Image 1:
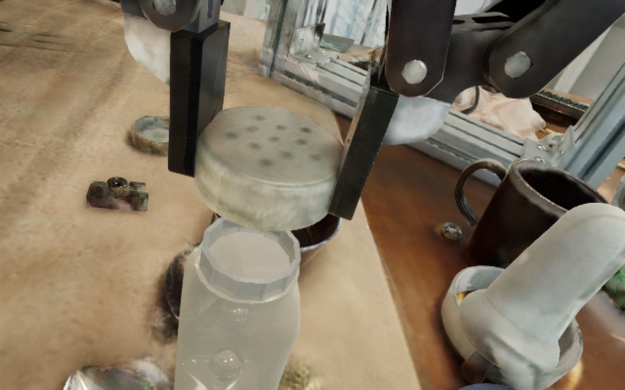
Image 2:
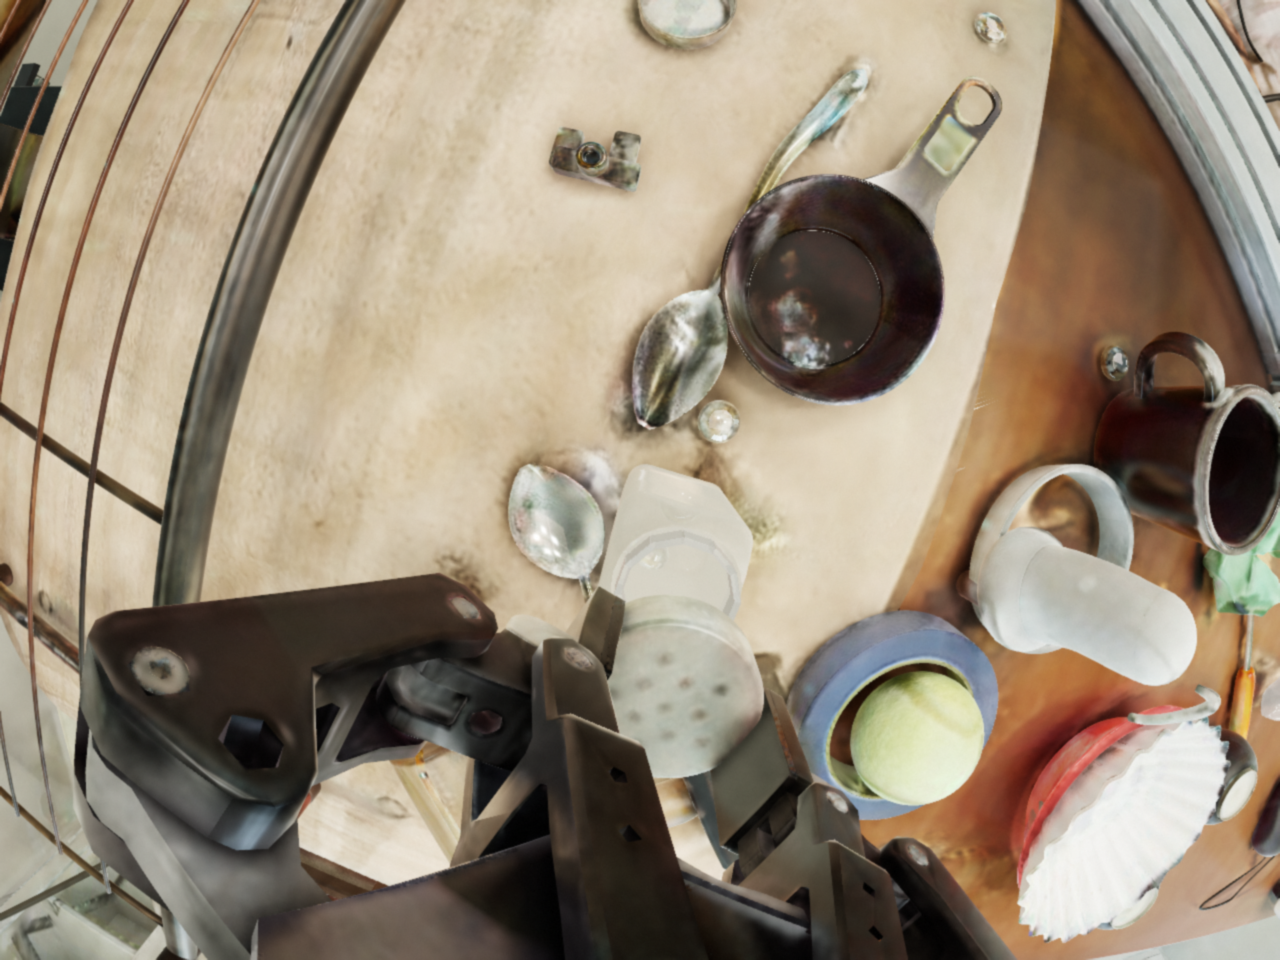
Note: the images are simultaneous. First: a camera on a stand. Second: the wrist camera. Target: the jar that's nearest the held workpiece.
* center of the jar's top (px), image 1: [252, 244]
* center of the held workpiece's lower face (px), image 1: [265, 185]
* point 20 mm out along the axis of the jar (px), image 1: [263, 201]
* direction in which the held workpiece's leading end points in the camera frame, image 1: [-0.23, 0.77, 0.59]
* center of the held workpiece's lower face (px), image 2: [667, 672]
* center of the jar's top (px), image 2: [678, 598]
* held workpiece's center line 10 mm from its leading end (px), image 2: [667, 693]
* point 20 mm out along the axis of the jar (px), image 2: [681, 626]
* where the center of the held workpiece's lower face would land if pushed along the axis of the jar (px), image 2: [663, 621]
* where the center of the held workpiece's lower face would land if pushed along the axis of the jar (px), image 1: [248, 260]
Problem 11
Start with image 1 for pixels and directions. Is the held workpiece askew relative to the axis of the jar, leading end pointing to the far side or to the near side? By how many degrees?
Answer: 1 degree to the far side
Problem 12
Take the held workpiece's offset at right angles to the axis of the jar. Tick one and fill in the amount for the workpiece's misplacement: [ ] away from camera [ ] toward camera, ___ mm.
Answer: Toward camera, 7.9 mm
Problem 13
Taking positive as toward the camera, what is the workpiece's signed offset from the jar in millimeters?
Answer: +7.9 mm
